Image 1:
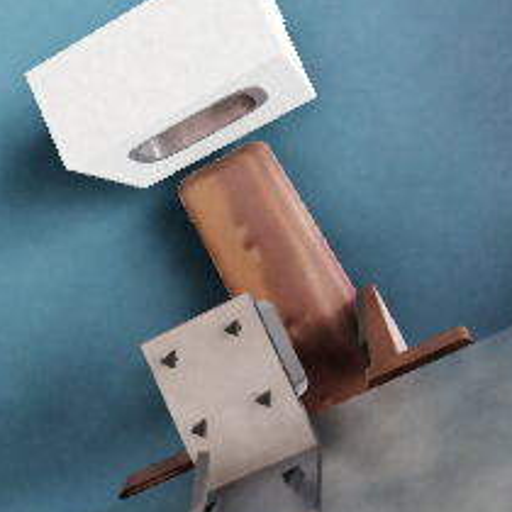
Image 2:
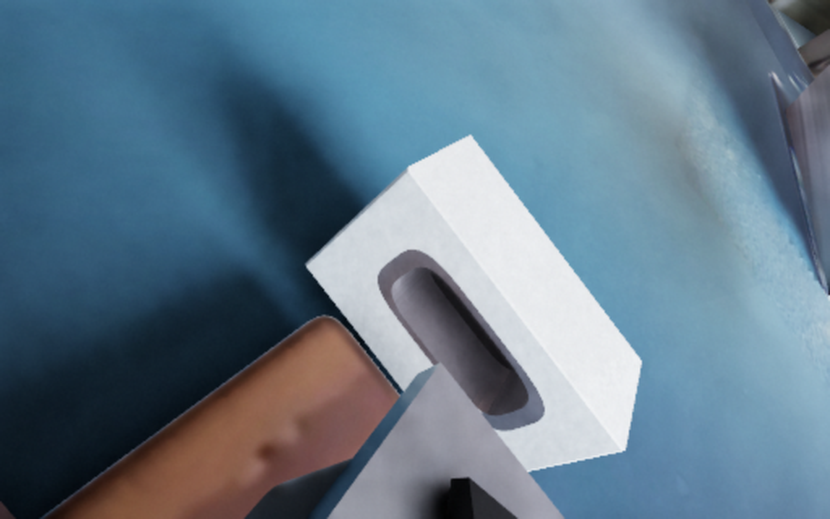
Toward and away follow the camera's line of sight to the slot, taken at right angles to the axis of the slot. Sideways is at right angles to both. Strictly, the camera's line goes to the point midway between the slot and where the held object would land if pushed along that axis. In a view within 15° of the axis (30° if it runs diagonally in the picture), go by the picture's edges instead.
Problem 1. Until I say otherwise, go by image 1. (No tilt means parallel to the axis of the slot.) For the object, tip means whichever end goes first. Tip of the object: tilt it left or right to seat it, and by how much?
Right by 4.7°
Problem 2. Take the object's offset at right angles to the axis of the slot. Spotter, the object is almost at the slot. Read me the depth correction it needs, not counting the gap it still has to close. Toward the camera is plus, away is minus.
+25.5 mm
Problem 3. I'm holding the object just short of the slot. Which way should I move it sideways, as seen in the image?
Left.
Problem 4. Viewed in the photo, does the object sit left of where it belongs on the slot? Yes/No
No
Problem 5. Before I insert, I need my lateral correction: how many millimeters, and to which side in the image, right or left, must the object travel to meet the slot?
1.4 mm, left
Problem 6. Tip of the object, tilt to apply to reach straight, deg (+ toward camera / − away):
-11.3°
